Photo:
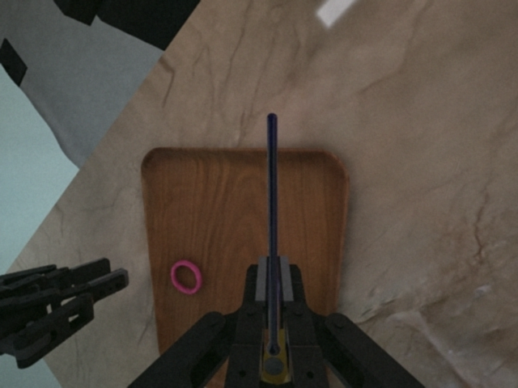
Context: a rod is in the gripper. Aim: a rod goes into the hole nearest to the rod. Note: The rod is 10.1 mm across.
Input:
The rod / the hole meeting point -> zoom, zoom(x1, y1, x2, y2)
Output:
zoom(220, 268, 340, 388)
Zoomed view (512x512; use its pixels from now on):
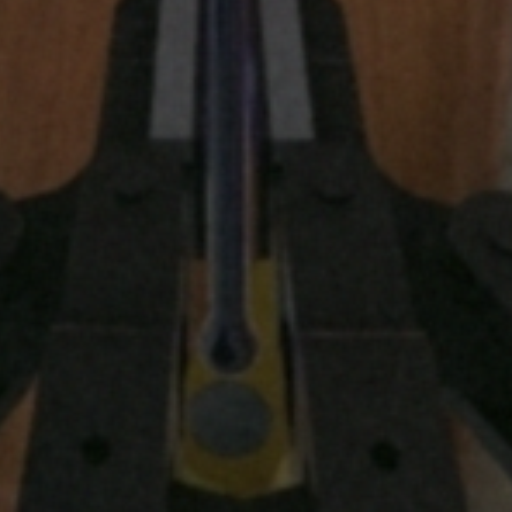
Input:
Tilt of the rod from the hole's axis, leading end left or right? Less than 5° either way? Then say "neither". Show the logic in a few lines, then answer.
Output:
Leading end at [229, 363]
50 mm back along its center line: [227, 91]
If it were straight, that would be at [239, 94]
The difference has a component of 12.6 px left
At about 6.48 px/mm, that's 12.6 / 6.48 = 1.9 mm
Its tail end leans asin(1.9 / 50) = 2° that way, so its leading end points right
=> neither
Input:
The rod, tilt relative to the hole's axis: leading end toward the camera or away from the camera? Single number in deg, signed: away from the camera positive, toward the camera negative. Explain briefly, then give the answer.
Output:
If it were straight, the rod would be seen about 45° from end-on
It's seen about 45° from end-on
Its tail end leans 45 - 45 = 0°
=> 0
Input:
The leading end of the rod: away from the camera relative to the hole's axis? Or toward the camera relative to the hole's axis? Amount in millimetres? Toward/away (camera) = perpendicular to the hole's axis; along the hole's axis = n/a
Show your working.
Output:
Leading end at [229, 363], hole at [229, 417]
Gap along the axis ≈ 25.5 mm
Pushed straight in, it lands at [224, 488]
Its miss has a component of 71.5 px toward the camera
Scale that way ≈ 5.25 px/mm
Offset = 71.5 / 5.25 = 13.6 mm
=> Toward, 13.6 mm
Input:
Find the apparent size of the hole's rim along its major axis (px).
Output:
82 px
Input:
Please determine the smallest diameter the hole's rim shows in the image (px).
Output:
71 px
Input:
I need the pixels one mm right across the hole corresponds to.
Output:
5.5
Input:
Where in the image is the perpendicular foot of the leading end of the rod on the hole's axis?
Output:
[233, 299]
